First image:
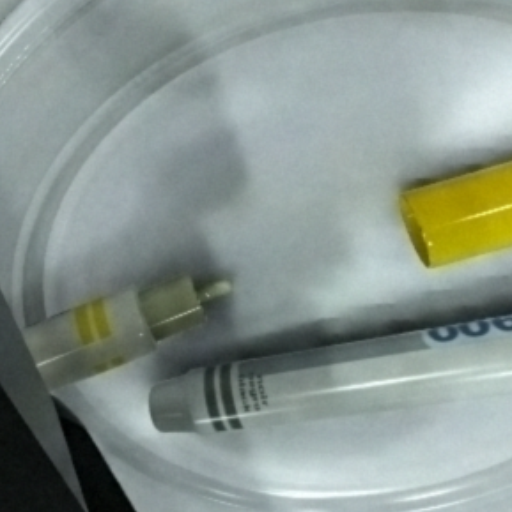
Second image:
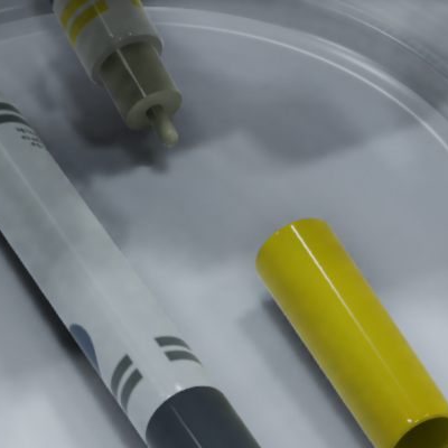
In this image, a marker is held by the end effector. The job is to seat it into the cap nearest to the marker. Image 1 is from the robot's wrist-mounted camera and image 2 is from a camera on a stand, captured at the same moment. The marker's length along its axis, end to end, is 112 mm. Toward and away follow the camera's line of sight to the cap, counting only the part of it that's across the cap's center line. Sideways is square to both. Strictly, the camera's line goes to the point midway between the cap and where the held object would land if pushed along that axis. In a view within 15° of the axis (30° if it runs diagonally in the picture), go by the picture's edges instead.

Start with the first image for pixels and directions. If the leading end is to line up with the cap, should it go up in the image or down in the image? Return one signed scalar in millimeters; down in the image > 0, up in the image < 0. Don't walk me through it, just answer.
0.0

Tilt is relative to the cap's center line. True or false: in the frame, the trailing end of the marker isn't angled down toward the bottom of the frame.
False

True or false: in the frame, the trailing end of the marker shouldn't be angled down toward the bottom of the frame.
True

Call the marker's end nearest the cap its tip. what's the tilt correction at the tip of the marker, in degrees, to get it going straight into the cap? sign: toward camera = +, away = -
+7°

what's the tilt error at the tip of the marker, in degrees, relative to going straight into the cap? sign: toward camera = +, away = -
-7°

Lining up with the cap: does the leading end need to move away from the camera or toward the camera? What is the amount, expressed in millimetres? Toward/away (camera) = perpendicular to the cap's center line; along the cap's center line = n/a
Toward, 7.9 mm

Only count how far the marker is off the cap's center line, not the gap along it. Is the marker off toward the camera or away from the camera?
away from the camera

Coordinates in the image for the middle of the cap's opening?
(414, 230)

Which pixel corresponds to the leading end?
(232, 282)

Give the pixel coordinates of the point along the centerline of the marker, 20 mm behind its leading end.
(142, 318)

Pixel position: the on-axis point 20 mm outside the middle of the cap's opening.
(306, 261)

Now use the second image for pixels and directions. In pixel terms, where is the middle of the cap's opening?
(293, 249)

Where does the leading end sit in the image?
(172, 144)

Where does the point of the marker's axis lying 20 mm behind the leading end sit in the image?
(124, 57)

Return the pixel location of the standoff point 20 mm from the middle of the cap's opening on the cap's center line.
(239, 169)

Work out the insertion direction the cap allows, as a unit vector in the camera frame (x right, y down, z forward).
[0.45, 0.69, -0.57]

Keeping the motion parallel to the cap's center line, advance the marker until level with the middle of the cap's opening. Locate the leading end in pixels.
(264, 283)

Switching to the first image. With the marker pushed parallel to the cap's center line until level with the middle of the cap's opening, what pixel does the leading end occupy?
(407, 233)

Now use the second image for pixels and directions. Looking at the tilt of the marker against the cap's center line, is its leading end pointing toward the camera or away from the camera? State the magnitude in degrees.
Away, 8°

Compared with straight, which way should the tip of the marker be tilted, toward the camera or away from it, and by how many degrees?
Toward the camera, 8°
